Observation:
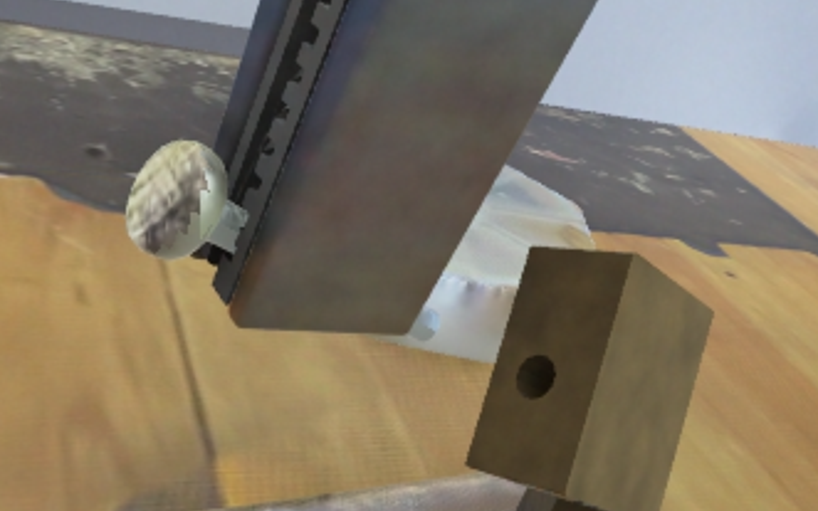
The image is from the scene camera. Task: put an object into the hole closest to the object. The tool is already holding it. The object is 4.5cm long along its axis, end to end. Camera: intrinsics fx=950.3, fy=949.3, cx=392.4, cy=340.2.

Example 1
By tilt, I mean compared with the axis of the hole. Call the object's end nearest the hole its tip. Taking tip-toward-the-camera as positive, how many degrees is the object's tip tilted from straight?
-4 degrees
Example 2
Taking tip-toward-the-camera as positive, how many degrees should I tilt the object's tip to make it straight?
4 degrees
